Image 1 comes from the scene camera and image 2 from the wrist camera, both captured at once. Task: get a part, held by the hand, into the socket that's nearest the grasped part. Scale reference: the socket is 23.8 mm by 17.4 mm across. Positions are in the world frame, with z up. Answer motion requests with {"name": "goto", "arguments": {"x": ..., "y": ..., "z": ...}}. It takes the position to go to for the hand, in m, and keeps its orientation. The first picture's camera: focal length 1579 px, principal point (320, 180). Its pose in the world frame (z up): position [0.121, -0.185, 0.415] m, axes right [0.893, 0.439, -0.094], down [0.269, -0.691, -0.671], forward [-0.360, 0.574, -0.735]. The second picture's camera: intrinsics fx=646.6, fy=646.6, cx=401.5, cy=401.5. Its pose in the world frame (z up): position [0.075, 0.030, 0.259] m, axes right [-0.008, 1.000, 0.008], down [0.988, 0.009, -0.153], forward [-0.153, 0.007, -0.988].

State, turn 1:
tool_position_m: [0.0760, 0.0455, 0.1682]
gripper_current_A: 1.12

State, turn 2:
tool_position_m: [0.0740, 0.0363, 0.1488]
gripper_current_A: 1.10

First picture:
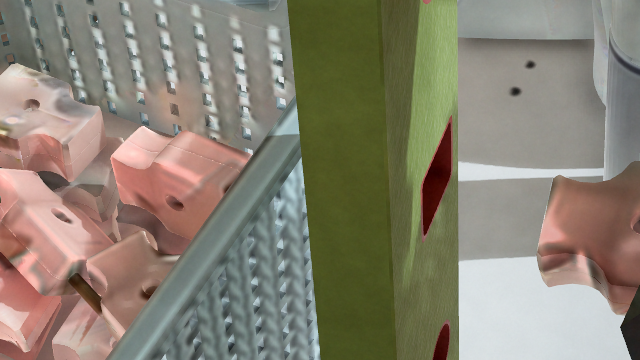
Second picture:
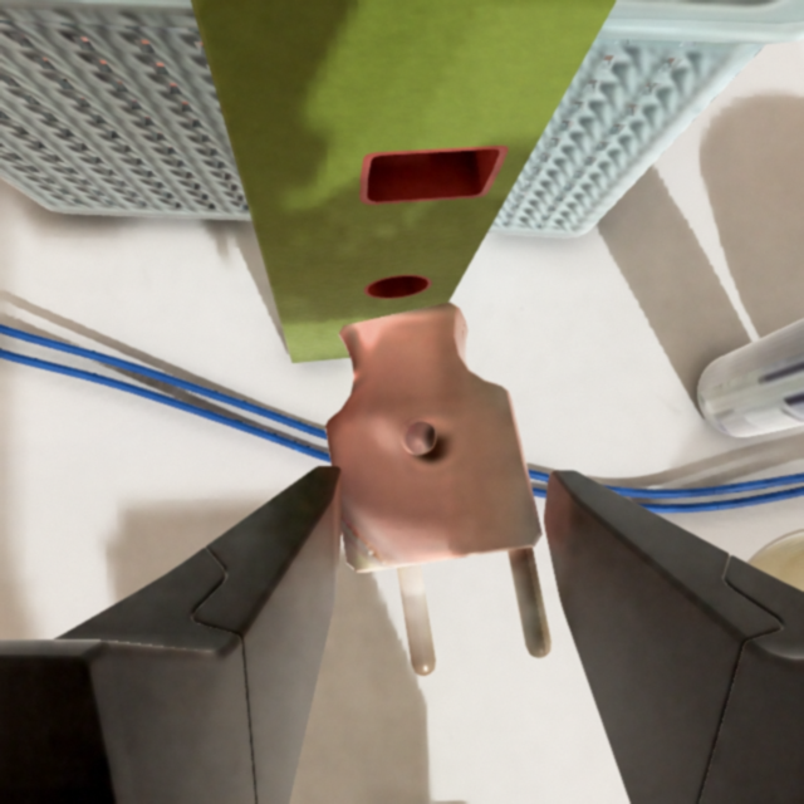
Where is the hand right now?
[0.0740, 0.0363, 0.1488]
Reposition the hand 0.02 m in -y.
{"name": "goto", "arguments": {"x": 0.0740, "y": 0.0163, "z": 0.1488}}
